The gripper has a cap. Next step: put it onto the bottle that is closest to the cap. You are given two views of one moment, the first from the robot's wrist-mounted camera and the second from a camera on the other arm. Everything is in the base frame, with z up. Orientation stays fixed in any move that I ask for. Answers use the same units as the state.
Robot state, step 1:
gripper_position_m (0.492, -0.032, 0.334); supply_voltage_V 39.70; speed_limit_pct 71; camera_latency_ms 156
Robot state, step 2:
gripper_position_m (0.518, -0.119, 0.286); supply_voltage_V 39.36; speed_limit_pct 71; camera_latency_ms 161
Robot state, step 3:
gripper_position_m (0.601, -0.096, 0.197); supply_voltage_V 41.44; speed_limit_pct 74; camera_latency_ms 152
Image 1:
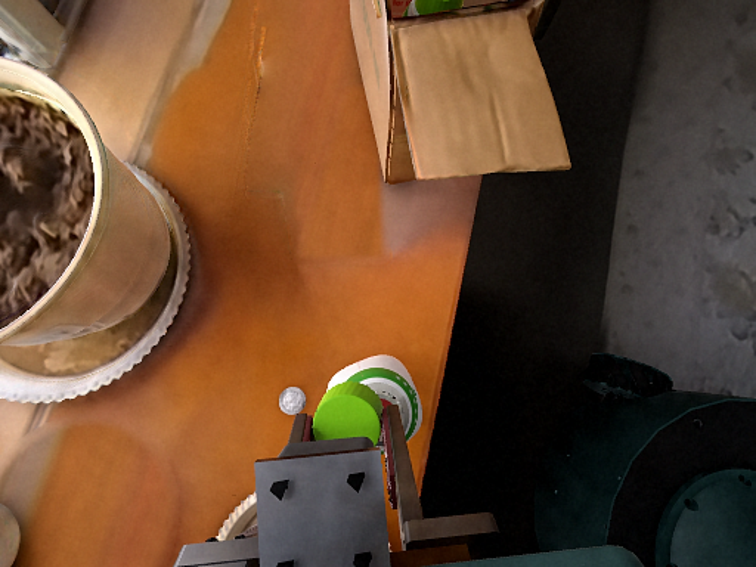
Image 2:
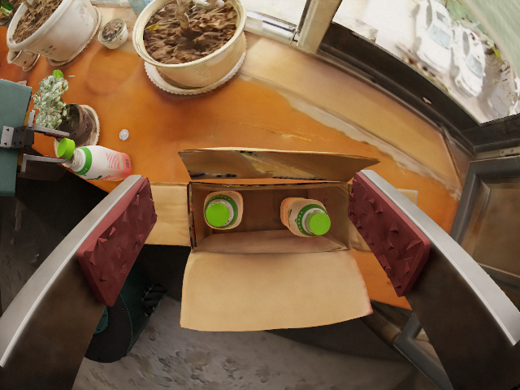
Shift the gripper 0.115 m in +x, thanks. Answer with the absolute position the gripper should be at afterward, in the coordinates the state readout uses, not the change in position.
(0.716, -0.096, 0.197)
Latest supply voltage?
41.44 V
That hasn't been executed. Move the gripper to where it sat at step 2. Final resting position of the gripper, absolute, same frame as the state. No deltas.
(0.518, -0.119, 0.286)
